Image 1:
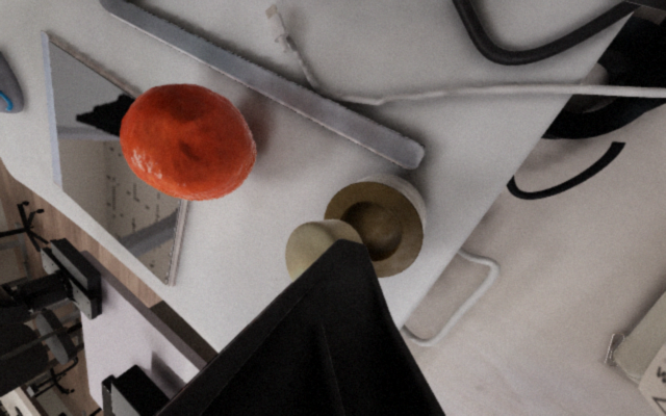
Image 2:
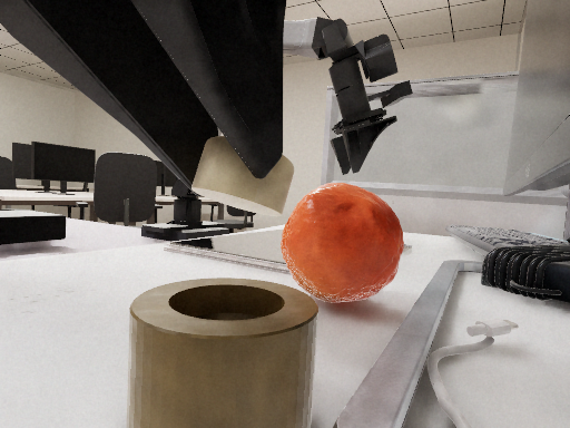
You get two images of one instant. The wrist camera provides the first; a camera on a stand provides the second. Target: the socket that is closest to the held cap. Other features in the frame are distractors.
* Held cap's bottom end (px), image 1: (335, 252)
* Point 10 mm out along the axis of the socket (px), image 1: (363, 239)
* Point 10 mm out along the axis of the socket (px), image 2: (229, 267)
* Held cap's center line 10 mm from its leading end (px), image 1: (321, 257)
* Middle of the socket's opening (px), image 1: (368, 232)
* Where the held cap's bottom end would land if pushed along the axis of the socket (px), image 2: (232, 293)

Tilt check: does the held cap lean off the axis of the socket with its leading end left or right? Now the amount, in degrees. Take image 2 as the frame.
14 deg left

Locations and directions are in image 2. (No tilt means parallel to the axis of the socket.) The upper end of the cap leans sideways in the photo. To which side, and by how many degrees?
Right, 14°

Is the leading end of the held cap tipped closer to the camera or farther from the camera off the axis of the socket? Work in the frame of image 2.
Closer

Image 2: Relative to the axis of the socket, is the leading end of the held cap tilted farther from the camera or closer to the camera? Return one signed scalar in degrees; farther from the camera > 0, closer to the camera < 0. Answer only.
-9
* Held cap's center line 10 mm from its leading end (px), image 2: (245, 173)
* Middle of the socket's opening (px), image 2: (228, 299)
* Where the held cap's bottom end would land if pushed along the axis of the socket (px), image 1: (356, 230)
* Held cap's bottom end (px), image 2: (237, 203)

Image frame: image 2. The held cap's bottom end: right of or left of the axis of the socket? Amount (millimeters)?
1 mm right

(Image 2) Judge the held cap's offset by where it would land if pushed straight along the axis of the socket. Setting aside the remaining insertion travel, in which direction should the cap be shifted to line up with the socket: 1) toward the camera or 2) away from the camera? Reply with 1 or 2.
1

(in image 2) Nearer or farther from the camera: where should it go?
nearer

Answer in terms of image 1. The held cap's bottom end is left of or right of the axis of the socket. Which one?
Left

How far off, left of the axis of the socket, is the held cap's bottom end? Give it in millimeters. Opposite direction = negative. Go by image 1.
7

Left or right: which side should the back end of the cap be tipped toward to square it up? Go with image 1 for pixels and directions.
Right

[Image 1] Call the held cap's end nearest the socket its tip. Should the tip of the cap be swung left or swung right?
It should be swung left.
